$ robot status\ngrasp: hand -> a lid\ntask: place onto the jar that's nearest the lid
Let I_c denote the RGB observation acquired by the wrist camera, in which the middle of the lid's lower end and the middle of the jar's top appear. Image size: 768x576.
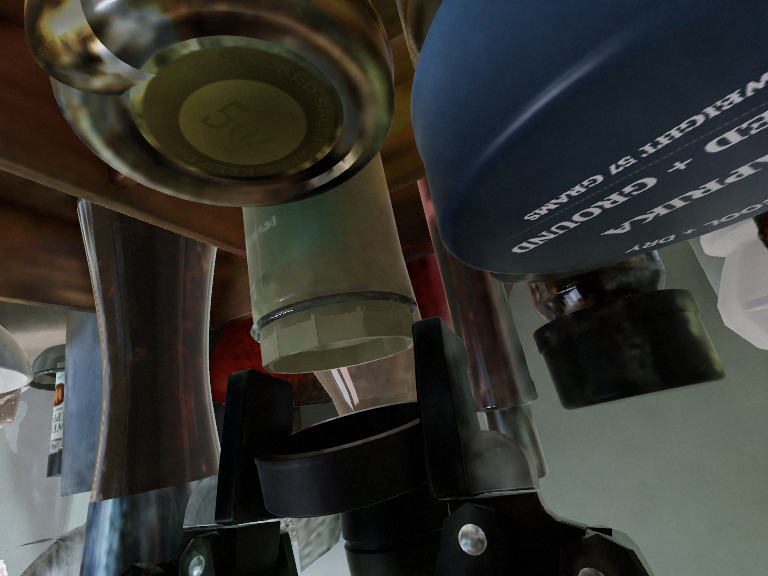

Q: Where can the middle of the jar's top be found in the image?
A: (341, 356)

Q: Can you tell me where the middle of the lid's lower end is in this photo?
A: (353, 425)

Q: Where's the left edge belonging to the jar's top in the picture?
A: (263, 370)

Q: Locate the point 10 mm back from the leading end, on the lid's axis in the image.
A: (362, 464)

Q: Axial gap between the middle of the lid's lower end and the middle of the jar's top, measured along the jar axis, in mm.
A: 19 mm

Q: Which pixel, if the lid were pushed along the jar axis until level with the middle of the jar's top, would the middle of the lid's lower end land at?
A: (341, 352)

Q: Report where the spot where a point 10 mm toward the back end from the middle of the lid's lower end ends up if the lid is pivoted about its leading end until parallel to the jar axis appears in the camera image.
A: (359, 466)

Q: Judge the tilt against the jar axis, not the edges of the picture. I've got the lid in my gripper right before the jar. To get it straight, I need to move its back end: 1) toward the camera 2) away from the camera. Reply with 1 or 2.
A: 1

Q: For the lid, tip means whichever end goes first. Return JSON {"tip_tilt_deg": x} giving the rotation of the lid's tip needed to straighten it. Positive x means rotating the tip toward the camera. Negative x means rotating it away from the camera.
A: {"tip_tilt_deg": -10}

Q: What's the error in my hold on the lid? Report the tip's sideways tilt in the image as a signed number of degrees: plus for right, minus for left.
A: -4°

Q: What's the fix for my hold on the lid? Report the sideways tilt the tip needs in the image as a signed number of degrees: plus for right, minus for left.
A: 4°

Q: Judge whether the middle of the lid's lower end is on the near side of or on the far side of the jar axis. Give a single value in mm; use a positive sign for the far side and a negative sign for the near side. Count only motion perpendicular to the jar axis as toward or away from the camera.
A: -6

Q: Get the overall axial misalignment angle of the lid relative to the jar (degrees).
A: 11
